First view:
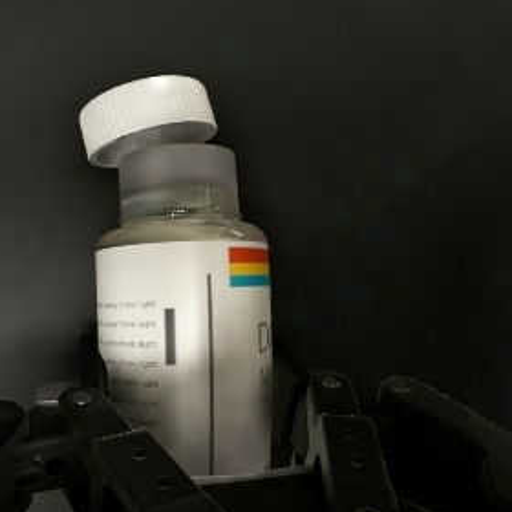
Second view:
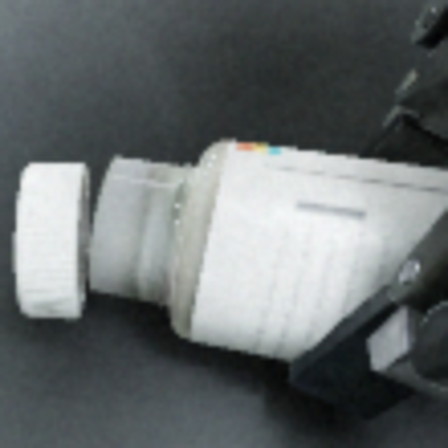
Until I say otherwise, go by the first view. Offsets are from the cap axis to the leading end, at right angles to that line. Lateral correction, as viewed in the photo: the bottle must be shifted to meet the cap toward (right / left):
Left

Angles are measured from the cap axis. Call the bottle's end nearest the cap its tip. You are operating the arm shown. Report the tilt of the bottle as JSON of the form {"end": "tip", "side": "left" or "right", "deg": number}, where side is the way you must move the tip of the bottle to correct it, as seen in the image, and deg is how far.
{"end": "tip", "side": "left", "deg": 10.6}

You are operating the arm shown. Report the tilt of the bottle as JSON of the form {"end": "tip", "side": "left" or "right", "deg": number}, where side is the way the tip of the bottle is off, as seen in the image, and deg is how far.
{"end": "tip", "side": "right", "deg": 10.6}
